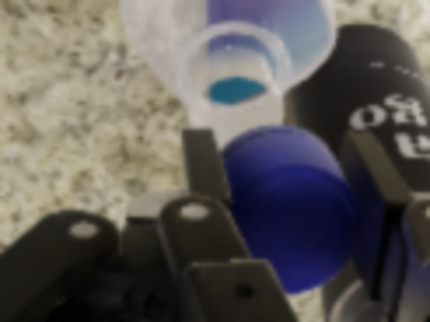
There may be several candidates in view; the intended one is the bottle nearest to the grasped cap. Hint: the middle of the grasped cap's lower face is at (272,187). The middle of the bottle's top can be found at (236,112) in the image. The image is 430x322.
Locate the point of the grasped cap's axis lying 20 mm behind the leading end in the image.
(288,230)

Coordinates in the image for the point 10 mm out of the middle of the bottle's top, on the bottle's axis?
(237,135)

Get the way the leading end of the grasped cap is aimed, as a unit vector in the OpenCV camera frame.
[-0.03, -0.39, 0.92]

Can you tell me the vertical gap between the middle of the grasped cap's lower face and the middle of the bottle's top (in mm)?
33 mm

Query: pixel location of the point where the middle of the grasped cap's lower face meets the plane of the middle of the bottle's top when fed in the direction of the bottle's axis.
(262,104)

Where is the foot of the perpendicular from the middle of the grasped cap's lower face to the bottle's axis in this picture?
(241,196)

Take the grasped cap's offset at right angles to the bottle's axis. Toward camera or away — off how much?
2 mm toward the camera.

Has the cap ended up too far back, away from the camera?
No

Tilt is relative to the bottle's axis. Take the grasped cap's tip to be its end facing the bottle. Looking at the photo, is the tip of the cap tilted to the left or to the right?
To the left.

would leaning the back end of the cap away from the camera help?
yes

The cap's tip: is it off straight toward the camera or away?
Away, by 14°.

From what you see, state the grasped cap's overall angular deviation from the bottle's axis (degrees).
15 degrees
